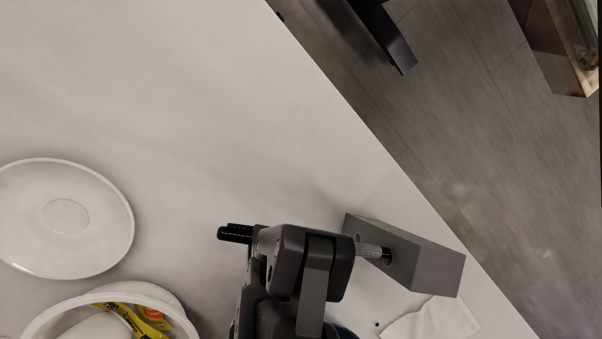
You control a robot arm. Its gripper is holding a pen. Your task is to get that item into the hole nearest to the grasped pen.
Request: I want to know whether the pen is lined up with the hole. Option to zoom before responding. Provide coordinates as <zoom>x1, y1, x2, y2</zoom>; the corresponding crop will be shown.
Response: <zoom>320, 200, 420, 300</zoom>
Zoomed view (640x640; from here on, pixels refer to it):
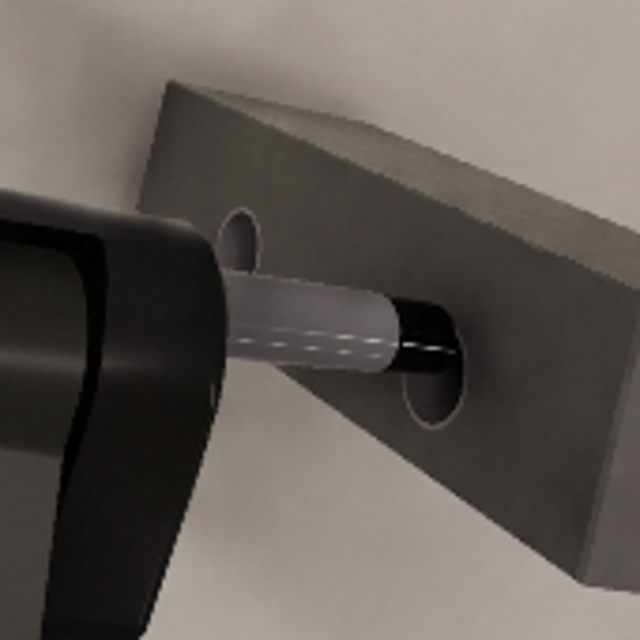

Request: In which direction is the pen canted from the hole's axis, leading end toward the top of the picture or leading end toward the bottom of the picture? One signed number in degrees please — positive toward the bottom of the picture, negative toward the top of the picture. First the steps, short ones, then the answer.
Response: Leading end at (436, 339)
20 mm back along its center line: (305, 323)
If it were straight, that would be at (301, 314)
The difference has a component of 8.2 px toward the bottom of the picture
At about 8.23 px/mm, that's 8.2 / 8.23 = 1.0 mm
Its back end leans asin(1.0 / 20) = 3° that way, so its leading end points toward the top of the picture
Final answer: -3

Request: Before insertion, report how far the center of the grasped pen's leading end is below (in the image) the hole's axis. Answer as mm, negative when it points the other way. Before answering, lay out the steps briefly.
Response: Leading end at (436, 339), hole at (434, 372)
Gap along the axis ≈ 1.4 mm
Pushed straight in, it lands at (445, 341)
Its miss has a component of 33.4 px toward the top of the picture
Scale that way ≈ 8.01 px/mm
Offset = 33.4 / 8.01 = 4.2 mm
Final answer: -4.2
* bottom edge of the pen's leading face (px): (434, 375)
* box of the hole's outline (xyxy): [404, 322, 464, 424]
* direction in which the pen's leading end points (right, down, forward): [0.92, 0.20, 0.34]
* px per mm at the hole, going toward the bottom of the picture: 8.0
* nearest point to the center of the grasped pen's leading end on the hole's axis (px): (425, 371)
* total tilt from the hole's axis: 4°
